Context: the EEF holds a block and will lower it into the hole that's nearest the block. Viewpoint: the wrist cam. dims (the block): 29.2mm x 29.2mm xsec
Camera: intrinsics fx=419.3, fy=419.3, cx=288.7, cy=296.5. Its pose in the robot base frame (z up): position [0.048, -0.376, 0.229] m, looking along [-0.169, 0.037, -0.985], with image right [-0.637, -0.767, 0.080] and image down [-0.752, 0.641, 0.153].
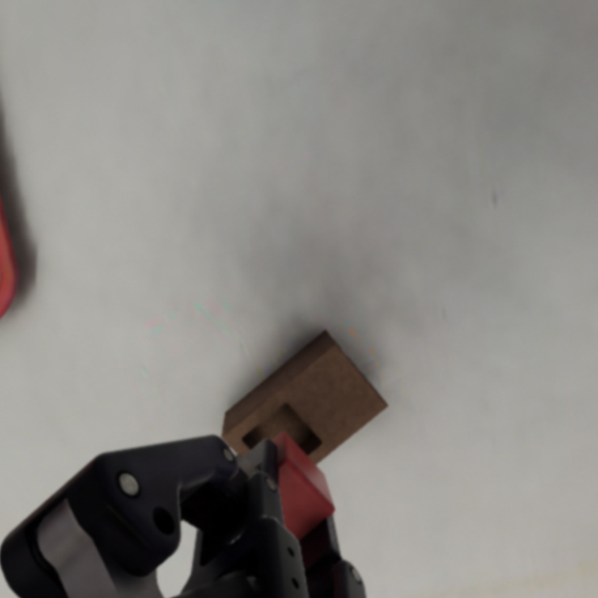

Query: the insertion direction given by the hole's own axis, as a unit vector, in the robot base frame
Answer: [0.00, 0.00, -1.00]
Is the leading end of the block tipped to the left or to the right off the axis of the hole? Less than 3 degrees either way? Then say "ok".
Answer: ok
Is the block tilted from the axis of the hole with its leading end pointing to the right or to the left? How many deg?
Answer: 1 degree right
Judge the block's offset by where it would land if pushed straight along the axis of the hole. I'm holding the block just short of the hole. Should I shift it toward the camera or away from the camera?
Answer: I should shift it toward the camera.
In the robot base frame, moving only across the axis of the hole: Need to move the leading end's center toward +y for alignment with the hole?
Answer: No
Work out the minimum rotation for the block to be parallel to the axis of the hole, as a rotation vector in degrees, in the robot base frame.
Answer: [-2, -5, 0]
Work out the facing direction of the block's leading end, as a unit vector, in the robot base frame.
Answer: [-0.08, 0.04, -1.00]
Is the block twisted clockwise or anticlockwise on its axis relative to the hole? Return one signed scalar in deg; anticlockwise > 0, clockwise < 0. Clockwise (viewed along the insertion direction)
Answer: 2
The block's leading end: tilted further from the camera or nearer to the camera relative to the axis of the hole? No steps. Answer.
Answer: Further
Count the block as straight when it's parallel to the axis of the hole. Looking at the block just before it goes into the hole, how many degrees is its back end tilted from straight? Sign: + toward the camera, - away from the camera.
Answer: +5°
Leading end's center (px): (280, 473)
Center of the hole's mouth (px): (282, 441)
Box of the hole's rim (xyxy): [240, 401, 323, 479]
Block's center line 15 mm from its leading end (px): (282, 490)
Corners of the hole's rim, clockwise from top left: (240, 439), (286, 401), (323, 443), (278, 479)
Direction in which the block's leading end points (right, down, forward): [-0.06, -0.06, 1.00]
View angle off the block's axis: 26 degrees
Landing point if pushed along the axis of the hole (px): (277, 446)
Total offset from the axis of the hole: 3.7 mm
